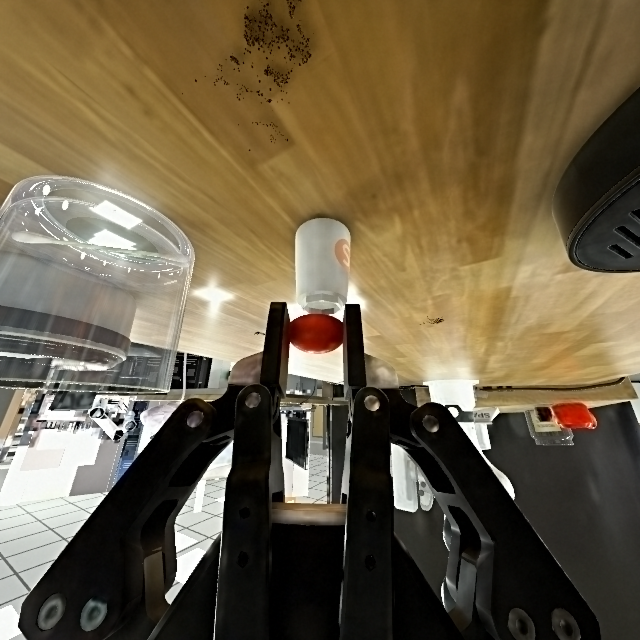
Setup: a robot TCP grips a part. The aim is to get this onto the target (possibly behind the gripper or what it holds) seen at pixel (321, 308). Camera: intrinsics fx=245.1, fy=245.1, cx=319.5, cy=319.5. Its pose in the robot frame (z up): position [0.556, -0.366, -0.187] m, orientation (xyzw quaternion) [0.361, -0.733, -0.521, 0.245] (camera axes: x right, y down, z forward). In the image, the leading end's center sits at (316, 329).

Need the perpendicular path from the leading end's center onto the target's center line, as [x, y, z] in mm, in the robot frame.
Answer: [-8.6, 3.7, 0.0]
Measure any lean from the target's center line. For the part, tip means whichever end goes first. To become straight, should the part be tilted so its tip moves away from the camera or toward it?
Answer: It should be tilted so its tip moves toward the camera.
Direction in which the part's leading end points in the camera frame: [0.01, -0.83, 0.56]
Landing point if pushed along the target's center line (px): (317, 302)
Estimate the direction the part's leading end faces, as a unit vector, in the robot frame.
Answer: [-0.19, 0.16, -0.97]
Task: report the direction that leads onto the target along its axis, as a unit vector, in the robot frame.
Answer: [0.00, 0.00, -1.00]
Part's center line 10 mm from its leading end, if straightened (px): (316, 349)
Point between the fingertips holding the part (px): (316, 314)
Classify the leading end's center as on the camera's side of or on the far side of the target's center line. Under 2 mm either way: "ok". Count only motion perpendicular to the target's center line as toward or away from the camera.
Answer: Camera's side
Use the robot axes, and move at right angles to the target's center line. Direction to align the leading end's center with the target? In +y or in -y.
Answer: +y
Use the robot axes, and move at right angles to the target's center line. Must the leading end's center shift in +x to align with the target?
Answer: No
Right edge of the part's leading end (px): (345, 330)
